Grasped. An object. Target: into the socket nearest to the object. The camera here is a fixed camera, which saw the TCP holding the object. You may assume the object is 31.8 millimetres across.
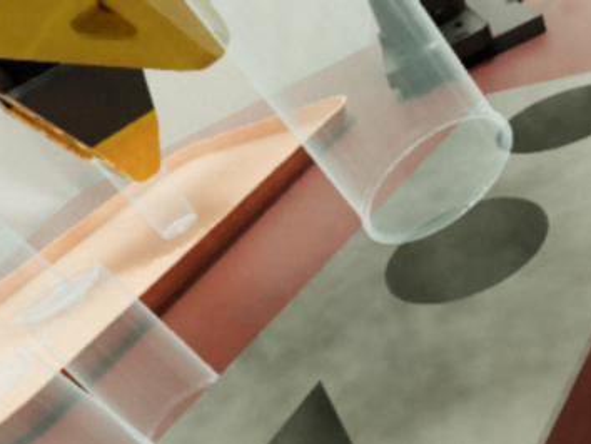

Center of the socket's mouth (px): [462, 246]
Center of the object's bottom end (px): [434, 177]
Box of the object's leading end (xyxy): [365, 114, 513, 246]
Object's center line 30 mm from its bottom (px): [326, 33]
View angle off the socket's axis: 60 deg
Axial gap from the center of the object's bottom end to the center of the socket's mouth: 16 mm
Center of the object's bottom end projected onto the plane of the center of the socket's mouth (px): [463, 245]

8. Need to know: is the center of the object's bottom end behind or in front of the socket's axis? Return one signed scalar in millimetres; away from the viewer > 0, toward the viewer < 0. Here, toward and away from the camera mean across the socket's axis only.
0

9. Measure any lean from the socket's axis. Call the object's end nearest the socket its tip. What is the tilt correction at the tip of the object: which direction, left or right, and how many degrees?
Left, 12°

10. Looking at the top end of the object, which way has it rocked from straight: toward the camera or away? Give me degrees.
Toward the camera, 7°

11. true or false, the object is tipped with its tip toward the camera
false

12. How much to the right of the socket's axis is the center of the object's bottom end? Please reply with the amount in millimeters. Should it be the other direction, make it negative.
0

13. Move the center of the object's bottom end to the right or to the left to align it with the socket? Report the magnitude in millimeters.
0 mm
